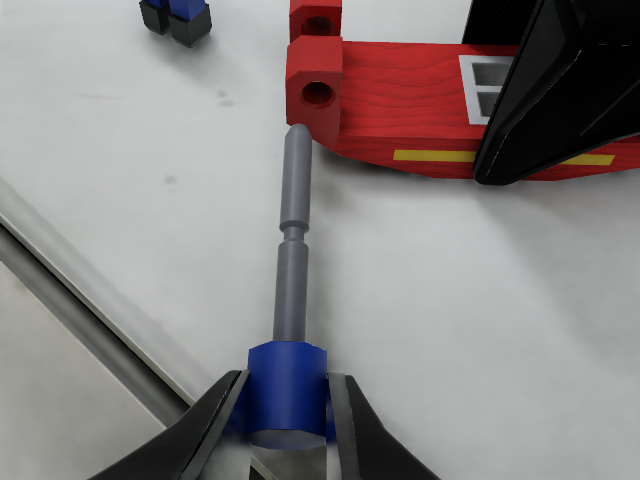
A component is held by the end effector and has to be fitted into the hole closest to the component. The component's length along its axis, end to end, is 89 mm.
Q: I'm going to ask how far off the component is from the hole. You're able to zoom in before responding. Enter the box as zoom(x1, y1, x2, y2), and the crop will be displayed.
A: zoom(200, 0, 450, 250)
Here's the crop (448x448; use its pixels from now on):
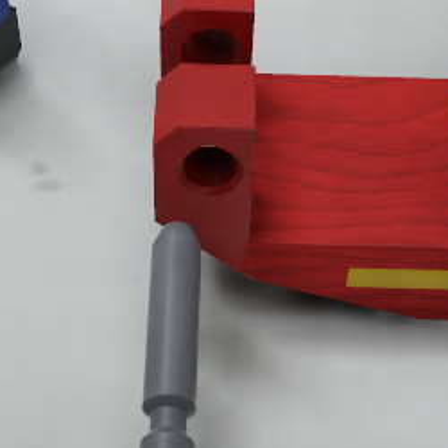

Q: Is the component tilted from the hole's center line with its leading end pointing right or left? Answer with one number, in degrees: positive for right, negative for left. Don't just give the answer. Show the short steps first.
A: Leading end at (177, 230)
30 mm back along its center line: (170, 385)
If it were straight, that would be at (172, 381)
The difference has a component of 1.8 px left
At about 6.74 px/mm, that's 1.8 / 6.74 = 0.3 mm
Its back end leans asin(0.3 / 30) = 1° that way, so its leading end points right
Final answer: 1

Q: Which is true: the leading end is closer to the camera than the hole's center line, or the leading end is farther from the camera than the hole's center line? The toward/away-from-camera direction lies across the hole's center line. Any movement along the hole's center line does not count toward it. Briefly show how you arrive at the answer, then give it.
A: Leading end at (177, 230), hole at (211, 52)
Gap along the axis ≈ 34.7 mm
Pushed straight in, it lands at (182, 85)
Its miss has a component of 33.3 px farther from the camera
Scale that way ≈ 4.57 px/mm
Offset = 33.3 / 4.57 = 7.3 mm
Final answer: farther
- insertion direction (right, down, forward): [0.01, -0.84, 0.54]
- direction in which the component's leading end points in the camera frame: [0.02, -0.86, 0.51]
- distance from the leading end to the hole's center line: 8.8 mm
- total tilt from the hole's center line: 2°
